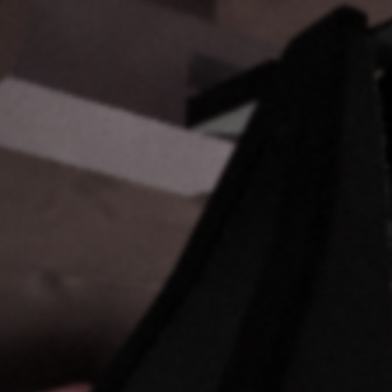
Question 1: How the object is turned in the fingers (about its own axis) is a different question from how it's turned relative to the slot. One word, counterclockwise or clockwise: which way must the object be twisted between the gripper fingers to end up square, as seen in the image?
clockwise
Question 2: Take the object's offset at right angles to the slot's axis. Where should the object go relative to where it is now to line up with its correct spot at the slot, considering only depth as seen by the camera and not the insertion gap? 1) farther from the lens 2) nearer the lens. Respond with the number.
1
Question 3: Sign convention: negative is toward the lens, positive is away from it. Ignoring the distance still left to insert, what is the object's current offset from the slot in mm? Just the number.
-6.5
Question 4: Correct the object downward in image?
No
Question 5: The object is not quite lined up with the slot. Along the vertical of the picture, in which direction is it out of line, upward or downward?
Downward
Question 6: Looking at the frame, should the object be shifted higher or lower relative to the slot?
Higher
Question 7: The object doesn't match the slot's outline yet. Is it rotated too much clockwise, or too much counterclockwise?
It's rotated too much counterclockwise.
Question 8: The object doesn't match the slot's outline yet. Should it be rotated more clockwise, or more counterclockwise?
It should be rotated more clockwise.
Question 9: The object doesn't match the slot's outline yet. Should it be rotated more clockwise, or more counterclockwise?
It should be rotated more clockwise.
